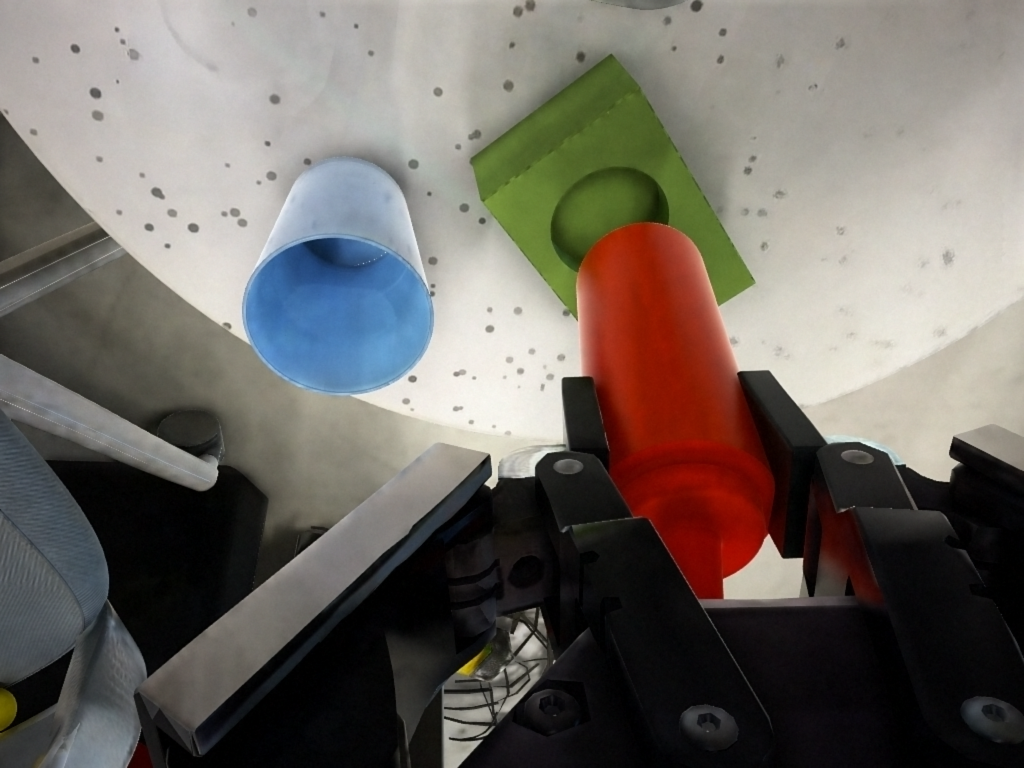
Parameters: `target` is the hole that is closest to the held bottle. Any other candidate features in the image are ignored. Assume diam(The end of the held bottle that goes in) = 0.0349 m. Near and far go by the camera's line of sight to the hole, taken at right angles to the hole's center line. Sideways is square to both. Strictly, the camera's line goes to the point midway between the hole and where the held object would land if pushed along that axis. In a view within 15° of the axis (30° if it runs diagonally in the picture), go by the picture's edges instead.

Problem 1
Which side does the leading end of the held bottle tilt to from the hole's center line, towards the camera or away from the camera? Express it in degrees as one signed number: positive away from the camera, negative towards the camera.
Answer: 4.2
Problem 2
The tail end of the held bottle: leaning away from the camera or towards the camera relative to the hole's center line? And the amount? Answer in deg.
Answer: towards, 4.2 degrees
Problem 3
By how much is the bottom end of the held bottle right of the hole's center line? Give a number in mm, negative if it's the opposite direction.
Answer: 0.2
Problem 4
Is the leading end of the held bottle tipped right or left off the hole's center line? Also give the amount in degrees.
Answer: right, 4.4 degrees
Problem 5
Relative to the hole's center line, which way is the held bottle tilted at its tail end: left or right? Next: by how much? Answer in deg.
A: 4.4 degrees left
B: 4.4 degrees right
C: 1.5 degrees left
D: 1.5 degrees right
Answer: A
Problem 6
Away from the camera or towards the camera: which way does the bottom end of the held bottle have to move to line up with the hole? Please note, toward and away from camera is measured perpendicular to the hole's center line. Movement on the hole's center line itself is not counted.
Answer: towards
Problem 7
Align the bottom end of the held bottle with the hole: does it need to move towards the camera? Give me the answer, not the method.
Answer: yes
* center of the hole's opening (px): (610,224)
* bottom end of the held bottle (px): (639,279)
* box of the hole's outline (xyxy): [550, 166, 669, 277]
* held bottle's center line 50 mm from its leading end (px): (674,386)
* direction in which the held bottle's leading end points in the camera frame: [-0.02, -0.57, 0.82]
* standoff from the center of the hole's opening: 29.2 mm
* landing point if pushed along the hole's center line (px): (614,231)
